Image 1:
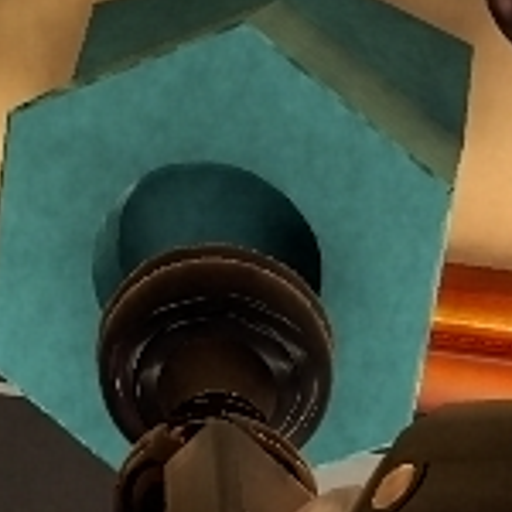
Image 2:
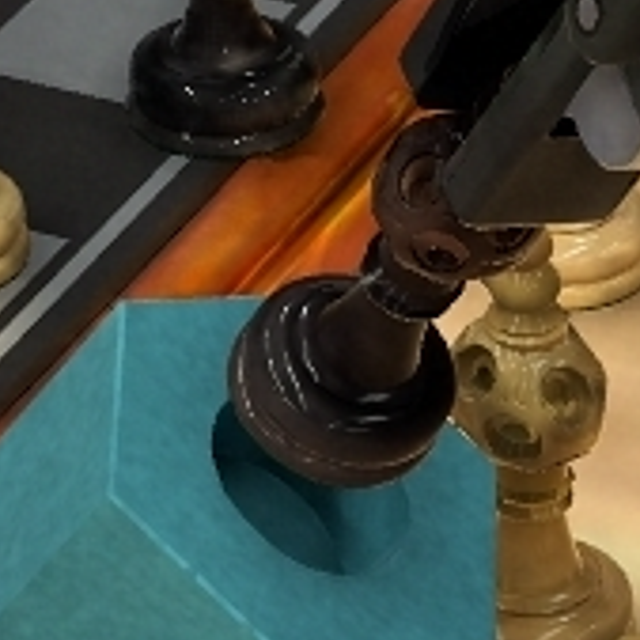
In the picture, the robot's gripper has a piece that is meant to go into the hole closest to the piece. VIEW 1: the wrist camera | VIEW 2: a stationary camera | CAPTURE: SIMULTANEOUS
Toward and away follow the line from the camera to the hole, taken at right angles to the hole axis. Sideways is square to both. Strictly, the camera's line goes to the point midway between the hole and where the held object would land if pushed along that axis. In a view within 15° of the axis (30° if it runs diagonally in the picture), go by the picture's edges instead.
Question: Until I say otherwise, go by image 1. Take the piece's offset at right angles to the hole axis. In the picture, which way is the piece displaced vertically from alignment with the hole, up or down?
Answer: Down
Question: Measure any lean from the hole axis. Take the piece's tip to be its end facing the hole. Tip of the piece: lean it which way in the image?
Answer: Right
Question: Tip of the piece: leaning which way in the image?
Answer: Left
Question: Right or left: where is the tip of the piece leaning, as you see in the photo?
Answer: left
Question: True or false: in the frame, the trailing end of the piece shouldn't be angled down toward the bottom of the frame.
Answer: True
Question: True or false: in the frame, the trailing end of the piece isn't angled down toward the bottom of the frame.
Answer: False
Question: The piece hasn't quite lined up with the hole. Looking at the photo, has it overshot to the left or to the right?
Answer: It has overshot to the right.
